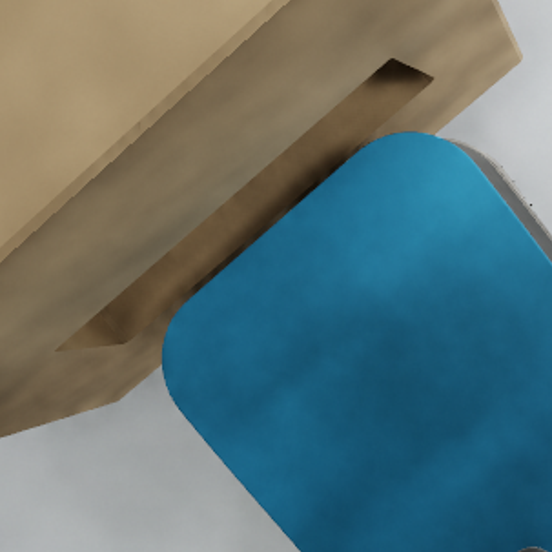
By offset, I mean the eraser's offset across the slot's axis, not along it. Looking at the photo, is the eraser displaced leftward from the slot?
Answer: No
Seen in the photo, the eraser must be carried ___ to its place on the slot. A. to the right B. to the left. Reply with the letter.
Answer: B
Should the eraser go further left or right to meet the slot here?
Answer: left
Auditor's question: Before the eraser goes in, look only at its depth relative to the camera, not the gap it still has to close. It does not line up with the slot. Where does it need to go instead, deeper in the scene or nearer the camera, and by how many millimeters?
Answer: Nearer the camera, 7.4 mm
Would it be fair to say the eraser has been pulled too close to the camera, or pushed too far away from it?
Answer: pushed
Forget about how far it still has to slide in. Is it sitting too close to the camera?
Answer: No
